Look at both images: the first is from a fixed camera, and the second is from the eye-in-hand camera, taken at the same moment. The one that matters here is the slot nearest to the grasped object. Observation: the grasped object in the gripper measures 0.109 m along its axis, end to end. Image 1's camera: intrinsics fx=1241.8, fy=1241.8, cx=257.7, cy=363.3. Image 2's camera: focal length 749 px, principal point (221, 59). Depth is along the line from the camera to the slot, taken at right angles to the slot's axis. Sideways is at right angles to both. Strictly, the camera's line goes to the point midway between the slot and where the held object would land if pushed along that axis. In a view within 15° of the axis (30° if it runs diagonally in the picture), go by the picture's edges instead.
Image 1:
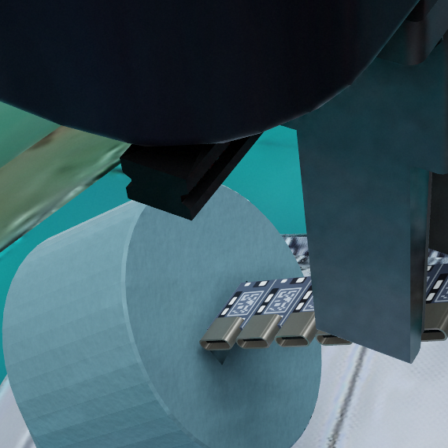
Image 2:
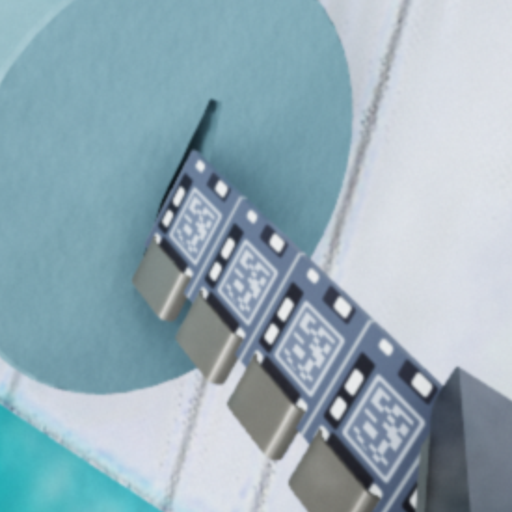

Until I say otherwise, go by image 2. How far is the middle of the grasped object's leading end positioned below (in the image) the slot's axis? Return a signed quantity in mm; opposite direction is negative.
+5.5
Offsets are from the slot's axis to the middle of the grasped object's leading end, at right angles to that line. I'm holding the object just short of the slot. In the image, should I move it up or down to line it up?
up
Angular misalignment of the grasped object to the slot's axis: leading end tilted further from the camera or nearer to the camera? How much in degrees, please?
nearer, 9°
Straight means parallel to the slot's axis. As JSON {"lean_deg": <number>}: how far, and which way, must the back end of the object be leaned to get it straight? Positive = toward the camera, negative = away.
{"lean_deg": 9}
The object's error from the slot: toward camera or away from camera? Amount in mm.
Toward camera, 2.4 mm.
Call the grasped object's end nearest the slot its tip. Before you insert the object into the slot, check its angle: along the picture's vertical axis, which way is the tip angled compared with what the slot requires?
Up
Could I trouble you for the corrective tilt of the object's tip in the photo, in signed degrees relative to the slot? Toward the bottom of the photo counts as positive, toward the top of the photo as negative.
+8°
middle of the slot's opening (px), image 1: (231, 318)
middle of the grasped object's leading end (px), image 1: (219, 314)
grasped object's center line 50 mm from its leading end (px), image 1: (405, 299)
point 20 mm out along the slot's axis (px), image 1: (301, 293)
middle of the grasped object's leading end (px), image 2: (162, 212)
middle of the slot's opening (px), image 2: (189, 180)
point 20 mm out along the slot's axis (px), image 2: (283, 243)
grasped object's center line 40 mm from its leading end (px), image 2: (381, 448)
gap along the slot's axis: 1.9 mm
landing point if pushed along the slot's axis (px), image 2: (155, 206)
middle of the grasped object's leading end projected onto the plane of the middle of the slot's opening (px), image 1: (213, 316)
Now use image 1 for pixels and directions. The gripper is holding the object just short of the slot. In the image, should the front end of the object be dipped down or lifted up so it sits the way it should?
down
